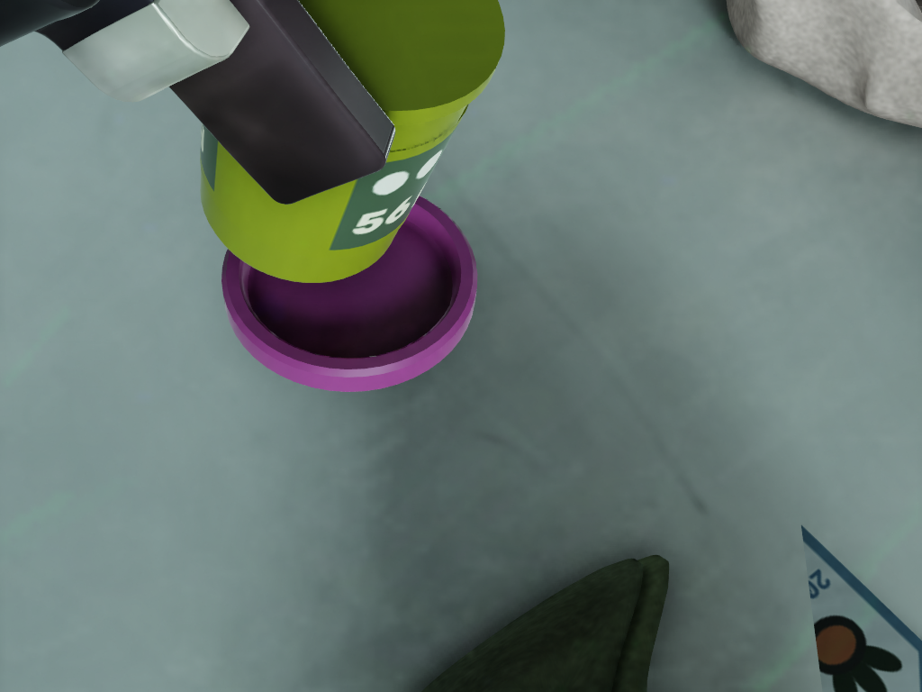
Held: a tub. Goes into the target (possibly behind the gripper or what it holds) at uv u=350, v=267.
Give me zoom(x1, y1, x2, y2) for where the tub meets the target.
zoom(60, 0, 610, 550)
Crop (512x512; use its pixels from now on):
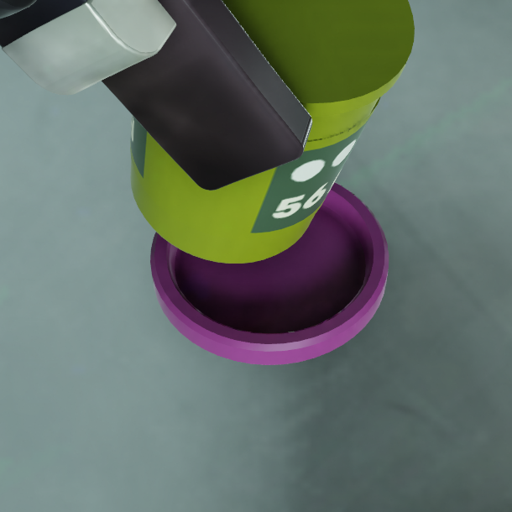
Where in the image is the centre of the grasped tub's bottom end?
[223, 190]
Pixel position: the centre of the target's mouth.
[270, 249]
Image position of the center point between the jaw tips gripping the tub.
[309, 63]
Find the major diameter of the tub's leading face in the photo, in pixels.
186
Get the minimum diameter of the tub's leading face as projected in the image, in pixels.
140
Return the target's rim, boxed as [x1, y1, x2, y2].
[168, 176, 370, 332]
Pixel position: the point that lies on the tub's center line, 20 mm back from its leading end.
[242, 124]
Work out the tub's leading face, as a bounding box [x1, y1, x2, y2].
[129, 121, 312, 266]
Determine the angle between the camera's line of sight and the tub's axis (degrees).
40
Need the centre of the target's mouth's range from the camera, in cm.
20.5 cm
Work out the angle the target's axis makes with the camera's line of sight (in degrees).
39
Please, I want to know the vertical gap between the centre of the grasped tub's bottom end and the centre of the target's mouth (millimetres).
12.4
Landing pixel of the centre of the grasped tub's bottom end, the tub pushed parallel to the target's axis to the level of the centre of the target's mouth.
[226, 230]
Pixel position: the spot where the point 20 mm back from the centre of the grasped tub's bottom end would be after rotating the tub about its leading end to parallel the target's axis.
[218, 117]
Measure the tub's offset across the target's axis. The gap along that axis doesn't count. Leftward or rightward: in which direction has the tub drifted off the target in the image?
Leftward
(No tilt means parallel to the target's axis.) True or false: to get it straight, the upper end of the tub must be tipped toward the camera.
False
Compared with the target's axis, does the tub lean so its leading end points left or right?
Left
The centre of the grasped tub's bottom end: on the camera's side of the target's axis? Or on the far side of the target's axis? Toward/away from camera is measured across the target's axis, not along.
Far side
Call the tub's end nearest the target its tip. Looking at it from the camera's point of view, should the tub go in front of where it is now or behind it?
front
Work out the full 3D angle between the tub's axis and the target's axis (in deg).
13
